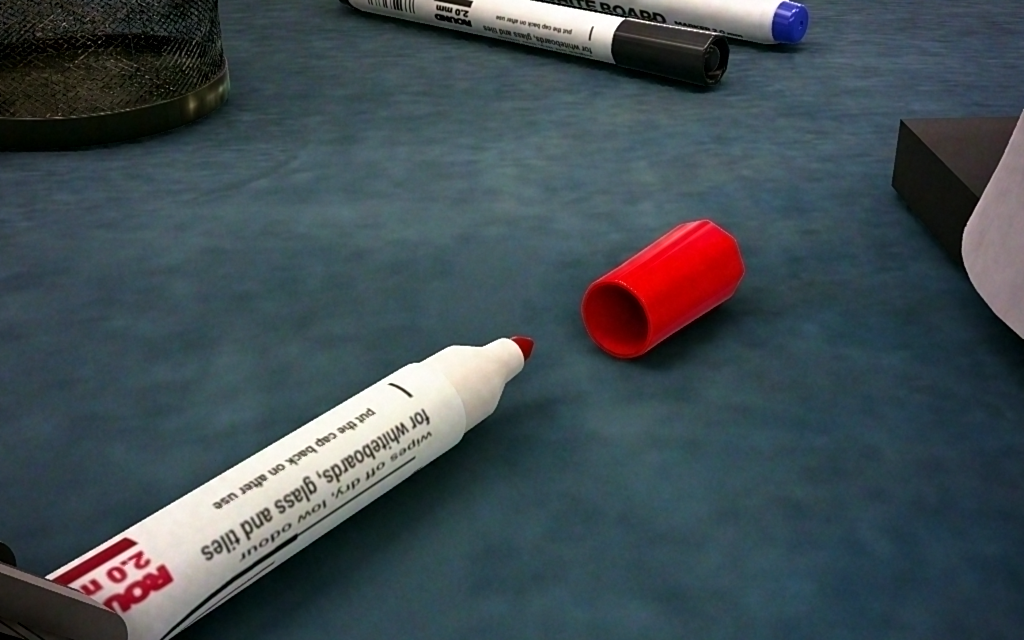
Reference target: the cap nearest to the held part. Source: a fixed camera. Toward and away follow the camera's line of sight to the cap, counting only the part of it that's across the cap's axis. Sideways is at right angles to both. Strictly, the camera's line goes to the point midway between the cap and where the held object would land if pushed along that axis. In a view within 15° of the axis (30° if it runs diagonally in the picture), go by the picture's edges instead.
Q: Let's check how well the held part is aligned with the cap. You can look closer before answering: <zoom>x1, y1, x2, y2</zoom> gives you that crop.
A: <zoom>360, 180, 680, 500</zoom>
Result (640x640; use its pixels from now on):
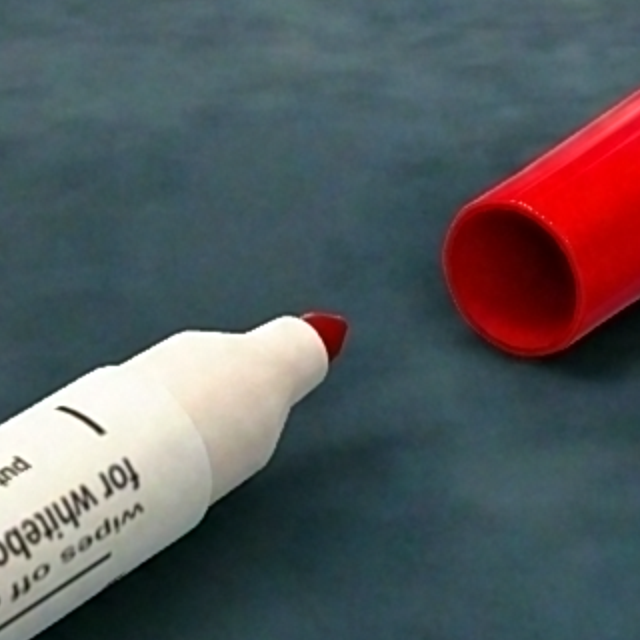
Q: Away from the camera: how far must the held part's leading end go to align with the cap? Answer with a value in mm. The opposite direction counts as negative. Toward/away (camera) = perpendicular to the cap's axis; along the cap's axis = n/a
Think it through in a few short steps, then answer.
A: Leading end at [340, 325], cap at [512, 279]
Gap along the axis ≈ 18.5 mm
Pushed straight in, it lands at [463, 247]
Its miss has a component of 23.7 px farther from the camera
Scale that way ≈ 8.37 px/mm
Offset = 23.7 / 8.37 = 2.8 mm
=> -2.8
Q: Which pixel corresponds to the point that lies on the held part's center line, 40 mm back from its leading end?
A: [19, 527]
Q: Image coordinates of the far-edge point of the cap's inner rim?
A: [465, 308]
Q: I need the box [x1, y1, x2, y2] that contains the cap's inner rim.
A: [451, 208, 576, 348]
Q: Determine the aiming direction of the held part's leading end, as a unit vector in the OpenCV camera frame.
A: [0.60, -0.36, 0.71]
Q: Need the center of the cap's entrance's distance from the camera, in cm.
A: 23.6 cm
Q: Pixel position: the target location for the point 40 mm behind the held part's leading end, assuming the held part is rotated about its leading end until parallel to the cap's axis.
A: [17, 528]
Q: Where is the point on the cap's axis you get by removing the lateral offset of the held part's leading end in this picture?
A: [390, 359]
